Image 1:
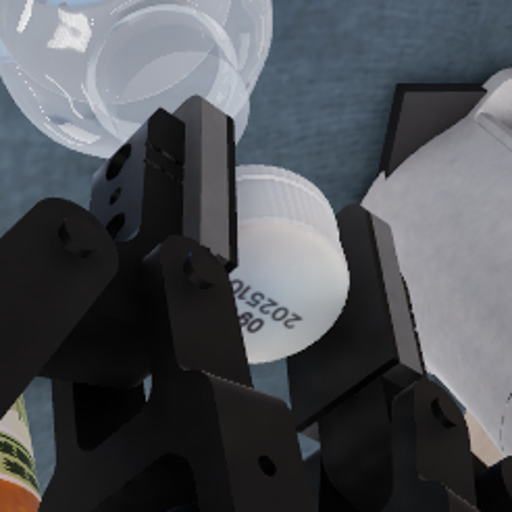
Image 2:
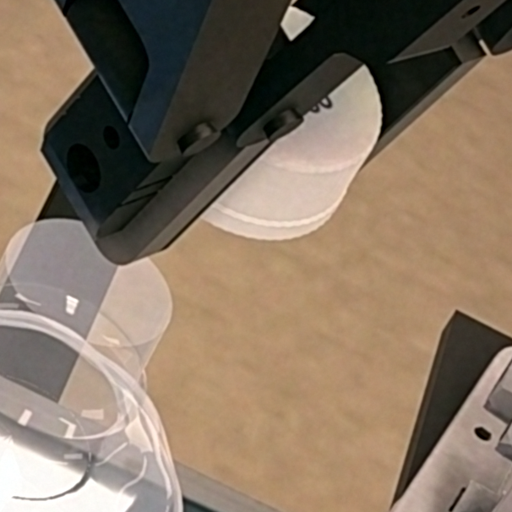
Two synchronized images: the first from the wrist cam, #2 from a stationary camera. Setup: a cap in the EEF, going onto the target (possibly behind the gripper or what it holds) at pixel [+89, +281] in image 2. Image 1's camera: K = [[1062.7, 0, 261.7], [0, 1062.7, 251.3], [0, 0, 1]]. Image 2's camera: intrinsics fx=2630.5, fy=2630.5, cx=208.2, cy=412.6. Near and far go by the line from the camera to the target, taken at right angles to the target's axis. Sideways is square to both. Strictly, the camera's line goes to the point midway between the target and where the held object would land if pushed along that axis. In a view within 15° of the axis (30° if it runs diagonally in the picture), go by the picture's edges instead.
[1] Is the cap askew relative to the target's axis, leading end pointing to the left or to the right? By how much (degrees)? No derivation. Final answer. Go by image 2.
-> Left, 3°
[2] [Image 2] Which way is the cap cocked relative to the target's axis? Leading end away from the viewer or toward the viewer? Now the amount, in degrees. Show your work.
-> Leading end at [239, 149]
10 mm back along its center line: [269, 102]
If it were straight, that would be at [269, 94]
The difference has a component of 6.3 px toward the viewer
At about 4.21 px/mm, that's 6.3 / 4.21 = 1.5 mm
Its rear end leans asin(1.5 / 10) = 9° that way, so its leading end points away from the viewer
=> Away, 9°
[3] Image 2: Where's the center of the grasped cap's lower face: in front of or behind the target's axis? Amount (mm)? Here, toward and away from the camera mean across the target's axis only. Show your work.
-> Image 2: leading end at [239, 149], target at [89, 281]
Image 1: leading end at [246, 242], target at [183, 115]
Let g be the gap along the axis, d the offset away from image 2's camera, and s the offset to the right in image 2
s ≈ 9.8 mm
In image 2 it looks 25.0 mm out along the axis: 0.78 g + 0.63 d - 0.01 s = 25.0
In image 1 it looks -1.2 mm across the axis (right is positive): 0.84 d - 0.55 s = -1.2
Solving: g = 28.1 mm, d = 5.0 mm
=> Behind, 5.0 mm
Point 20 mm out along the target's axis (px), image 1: [213, 167]
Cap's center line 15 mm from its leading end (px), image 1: [260, 297]
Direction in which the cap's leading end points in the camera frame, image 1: [-0.15, -0.58, 0.80]
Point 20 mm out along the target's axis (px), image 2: [142, 178]
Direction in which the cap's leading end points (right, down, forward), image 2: [-0.39, 0.54, 0.75]
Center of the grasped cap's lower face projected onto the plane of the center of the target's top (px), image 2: [161, 294]
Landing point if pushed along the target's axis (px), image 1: [203, 162]
